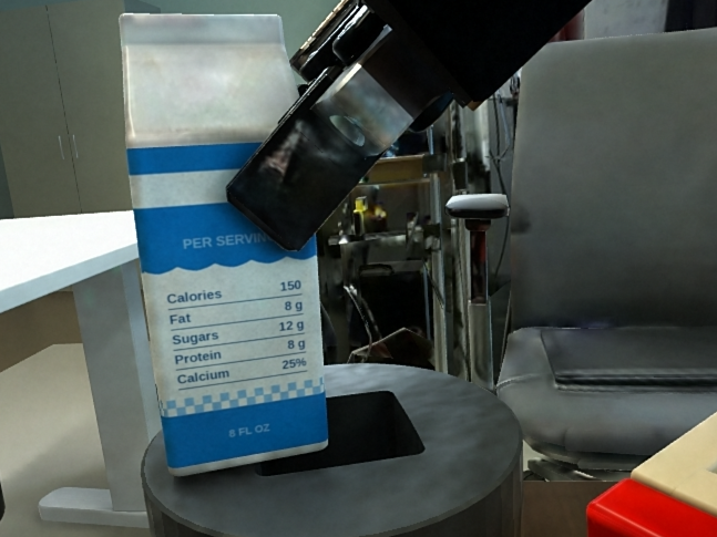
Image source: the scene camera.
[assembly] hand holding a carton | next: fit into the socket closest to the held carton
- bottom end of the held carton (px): (243, 432)
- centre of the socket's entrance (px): (332, 427)
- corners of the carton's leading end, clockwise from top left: (167, 416), (299, 394), (330, 450), (168, 481)
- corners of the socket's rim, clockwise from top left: (253, 407), (392, 388), (429, 453), (253, 478)
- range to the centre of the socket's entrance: 17.9 cm
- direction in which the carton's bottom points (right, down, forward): [0.05, 0.97, 0.22]
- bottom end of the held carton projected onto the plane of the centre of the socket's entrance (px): (244, 441)
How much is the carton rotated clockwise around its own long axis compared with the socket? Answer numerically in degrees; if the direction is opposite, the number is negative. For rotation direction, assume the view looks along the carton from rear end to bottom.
-8
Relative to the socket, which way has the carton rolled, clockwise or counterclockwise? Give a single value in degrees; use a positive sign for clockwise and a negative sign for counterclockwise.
-8
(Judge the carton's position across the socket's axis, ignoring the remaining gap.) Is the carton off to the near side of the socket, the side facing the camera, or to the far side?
near
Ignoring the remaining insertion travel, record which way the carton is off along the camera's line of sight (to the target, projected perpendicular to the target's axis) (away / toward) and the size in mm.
Toward, 1.1 mm
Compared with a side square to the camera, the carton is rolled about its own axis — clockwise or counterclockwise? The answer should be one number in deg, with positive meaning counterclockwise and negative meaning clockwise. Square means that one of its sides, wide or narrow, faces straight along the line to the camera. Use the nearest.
4
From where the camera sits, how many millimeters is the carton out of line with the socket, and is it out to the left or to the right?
24.2 mm, to the left
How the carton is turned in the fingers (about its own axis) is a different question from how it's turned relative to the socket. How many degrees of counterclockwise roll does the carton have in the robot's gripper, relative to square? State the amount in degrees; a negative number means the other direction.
4
